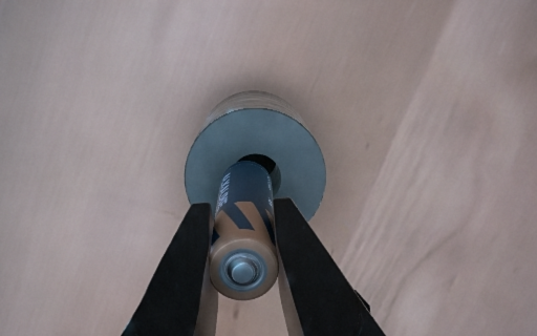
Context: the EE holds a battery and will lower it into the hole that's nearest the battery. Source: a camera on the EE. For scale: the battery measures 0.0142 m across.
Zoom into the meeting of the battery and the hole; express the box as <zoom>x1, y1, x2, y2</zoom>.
<zoom>160, 120, 340, 300</zoom>
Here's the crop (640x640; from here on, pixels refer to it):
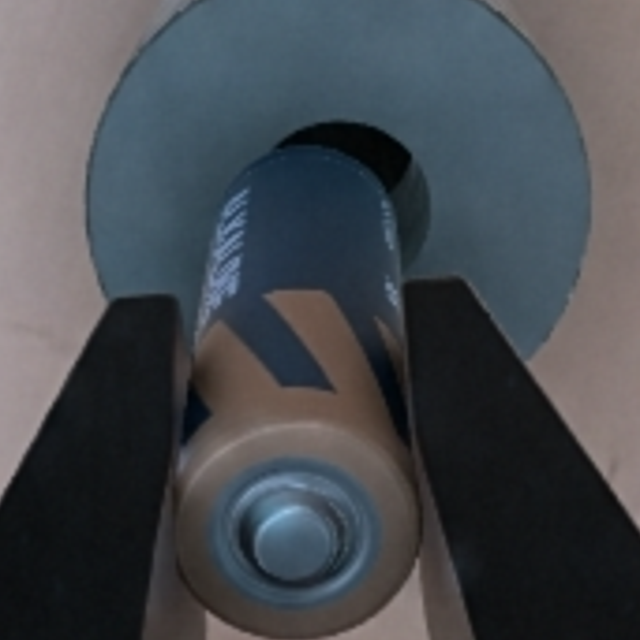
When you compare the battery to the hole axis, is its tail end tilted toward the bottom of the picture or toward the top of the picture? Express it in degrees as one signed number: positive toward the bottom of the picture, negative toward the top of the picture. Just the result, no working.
5
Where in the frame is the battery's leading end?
(305, 228)
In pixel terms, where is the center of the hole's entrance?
(339, 210)
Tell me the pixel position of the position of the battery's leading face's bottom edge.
(306, 312)
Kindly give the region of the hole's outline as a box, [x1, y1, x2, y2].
[247, 120, 431, 298]
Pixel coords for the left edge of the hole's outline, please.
(246, 211)
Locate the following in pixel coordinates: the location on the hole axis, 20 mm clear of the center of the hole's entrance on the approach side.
(342, 279)
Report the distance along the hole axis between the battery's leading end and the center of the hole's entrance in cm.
Unclear when looking along the axis: about 0.00 to 1.20 cm. A look from the side would settle it.
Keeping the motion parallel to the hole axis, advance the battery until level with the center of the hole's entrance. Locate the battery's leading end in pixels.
(305, 209)
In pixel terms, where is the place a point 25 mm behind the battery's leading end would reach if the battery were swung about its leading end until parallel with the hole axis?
(303, 325)
